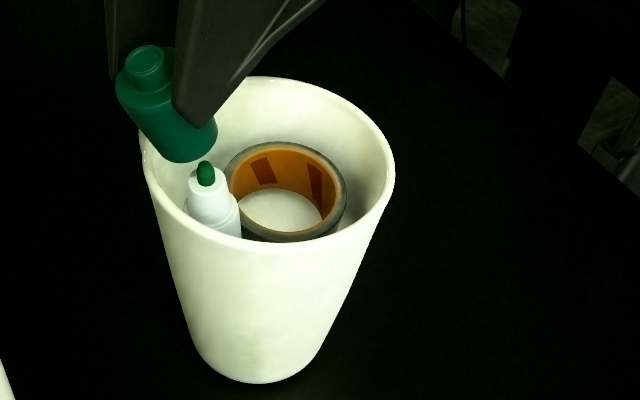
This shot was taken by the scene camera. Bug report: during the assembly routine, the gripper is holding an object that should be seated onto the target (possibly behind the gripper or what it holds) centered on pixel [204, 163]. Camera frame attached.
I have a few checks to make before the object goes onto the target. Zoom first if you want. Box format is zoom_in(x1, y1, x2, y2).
zoom_in(90, 20, 300, 230)
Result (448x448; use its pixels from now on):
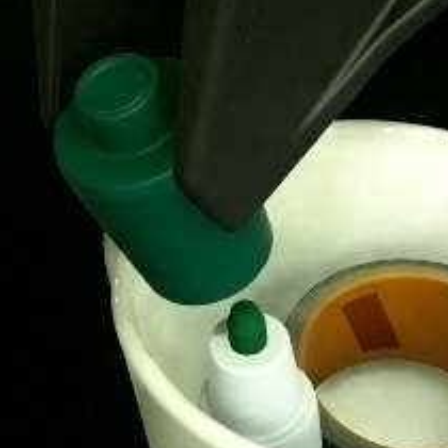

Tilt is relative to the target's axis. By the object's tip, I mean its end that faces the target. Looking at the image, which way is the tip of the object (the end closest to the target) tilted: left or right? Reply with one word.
right

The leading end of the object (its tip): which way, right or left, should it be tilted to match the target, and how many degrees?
Left, 17°

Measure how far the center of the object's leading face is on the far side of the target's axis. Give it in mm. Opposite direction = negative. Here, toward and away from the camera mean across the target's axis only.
-0.5

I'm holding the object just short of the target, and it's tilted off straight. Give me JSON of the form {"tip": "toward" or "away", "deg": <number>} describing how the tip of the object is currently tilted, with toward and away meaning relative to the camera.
{"tip": "away", "deg": 11}

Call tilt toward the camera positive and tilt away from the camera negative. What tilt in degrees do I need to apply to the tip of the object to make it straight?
+11°
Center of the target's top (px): (244, 306)
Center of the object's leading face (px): (208, 250)
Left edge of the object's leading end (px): (143, 264)
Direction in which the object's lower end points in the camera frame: [0.16, 0.49, 0.86]
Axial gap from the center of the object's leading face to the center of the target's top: 10.6 mm
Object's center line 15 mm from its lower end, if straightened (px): (204, 155)
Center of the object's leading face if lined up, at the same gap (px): (243, 247)
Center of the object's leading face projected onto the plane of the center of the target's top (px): (211, 310)
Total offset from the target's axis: 4.4 mm
